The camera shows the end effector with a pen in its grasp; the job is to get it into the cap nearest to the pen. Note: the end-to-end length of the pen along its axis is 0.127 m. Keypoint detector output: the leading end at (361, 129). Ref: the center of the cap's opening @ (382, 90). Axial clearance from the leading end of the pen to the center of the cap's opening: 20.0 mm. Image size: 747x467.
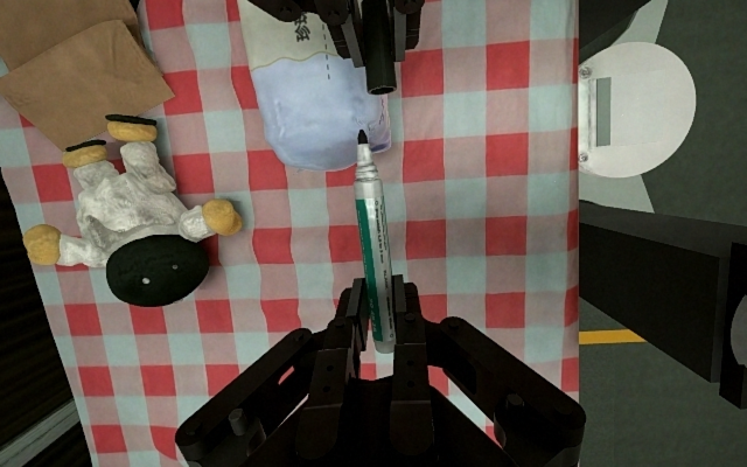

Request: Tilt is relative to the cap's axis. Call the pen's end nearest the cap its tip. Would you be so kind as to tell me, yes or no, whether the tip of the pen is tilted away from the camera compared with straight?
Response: No

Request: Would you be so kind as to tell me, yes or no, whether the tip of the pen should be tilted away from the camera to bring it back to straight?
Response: Yes

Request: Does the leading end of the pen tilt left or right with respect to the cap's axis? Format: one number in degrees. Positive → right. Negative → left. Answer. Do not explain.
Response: 0

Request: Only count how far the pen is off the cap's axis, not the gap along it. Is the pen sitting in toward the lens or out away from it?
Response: in

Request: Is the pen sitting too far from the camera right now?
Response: No

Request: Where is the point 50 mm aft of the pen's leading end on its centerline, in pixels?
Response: (372, 223)

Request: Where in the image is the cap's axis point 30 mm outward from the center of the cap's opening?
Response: (387, 147)

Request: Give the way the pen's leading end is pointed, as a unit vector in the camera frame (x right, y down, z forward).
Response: [-0.12, -0.97, -0.21]

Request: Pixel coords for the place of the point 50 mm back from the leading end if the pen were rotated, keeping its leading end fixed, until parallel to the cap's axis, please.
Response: (371, 223)

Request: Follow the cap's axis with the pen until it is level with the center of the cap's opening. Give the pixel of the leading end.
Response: (356, 88)
